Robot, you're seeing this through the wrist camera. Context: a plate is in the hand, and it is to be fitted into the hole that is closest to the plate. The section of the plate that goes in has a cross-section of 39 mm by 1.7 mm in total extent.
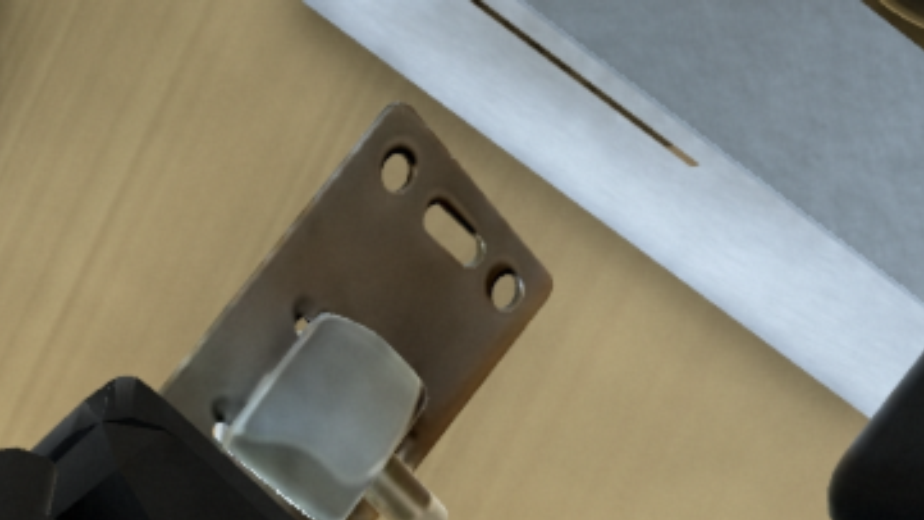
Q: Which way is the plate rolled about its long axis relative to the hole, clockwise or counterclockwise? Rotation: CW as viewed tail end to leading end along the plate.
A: Clockwise
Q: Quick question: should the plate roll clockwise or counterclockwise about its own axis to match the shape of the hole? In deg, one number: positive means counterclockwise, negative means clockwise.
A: +21
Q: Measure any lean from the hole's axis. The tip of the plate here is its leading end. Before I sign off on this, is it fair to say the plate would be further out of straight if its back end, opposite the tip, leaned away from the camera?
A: No
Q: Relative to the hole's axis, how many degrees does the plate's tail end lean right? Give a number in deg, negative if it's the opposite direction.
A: -3
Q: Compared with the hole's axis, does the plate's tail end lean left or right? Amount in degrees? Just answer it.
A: Left, 3°
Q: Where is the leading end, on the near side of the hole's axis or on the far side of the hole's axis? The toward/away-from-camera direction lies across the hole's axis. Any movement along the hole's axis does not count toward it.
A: Near side
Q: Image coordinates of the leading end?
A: (481, 189)
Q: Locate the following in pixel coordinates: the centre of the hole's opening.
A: (559, 63)
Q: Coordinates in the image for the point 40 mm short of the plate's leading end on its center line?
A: (302, 420)
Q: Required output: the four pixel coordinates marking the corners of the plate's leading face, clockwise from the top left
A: (396, 94), (403, 95), (560, 277), (552, 275)
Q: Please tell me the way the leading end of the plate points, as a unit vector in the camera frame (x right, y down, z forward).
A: [0.62, -0.79, 0.05]
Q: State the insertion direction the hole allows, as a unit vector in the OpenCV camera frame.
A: [0.56, -0.82, -0.07]
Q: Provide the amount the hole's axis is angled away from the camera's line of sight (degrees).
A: 73°
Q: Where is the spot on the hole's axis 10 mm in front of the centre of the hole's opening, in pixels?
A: (517, 123)
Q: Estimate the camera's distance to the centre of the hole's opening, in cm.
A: 22.0 cm
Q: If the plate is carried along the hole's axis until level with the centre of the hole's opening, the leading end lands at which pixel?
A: (575, 54)
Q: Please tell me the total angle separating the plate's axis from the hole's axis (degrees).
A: 8°
